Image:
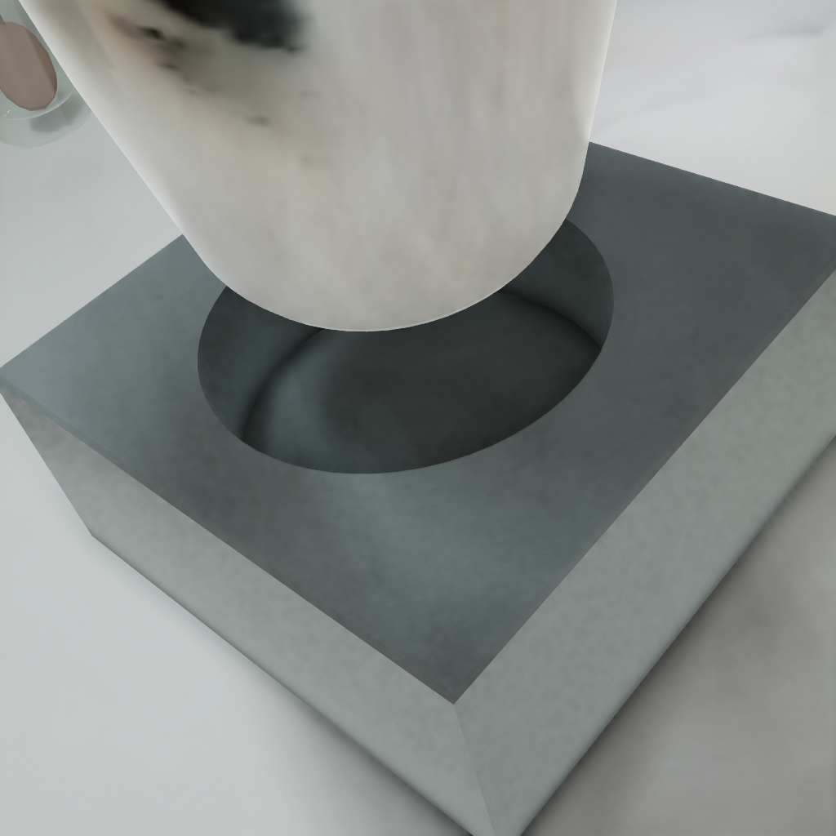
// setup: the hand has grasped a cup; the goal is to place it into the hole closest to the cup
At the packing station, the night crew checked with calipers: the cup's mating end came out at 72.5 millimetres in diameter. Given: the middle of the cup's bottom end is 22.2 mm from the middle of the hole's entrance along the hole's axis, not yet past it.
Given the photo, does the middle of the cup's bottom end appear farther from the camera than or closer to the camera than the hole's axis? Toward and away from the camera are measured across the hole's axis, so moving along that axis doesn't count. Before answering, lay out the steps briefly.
Leading end at (381, 170), hole at (400, 313)
Gap along the axis ≈ 22.2 mm
Pushed straight in, it lands at (406, 272)
Its miss has a component of 38.2 px farther from the camera
Scale that way ≈ 3.5 px/mm
Offset = 38.2 / 3.5 = 10.9 mm
Answer: Farther
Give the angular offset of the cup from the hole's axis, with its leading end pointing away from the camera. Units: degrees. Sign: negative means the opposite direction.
17
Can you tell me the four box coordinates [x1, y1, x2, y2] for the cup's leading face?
[194, 28, 575, 336]
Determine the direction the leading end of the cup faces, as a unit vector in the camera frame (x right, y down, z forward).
[0.11, 0.45, 0.89]
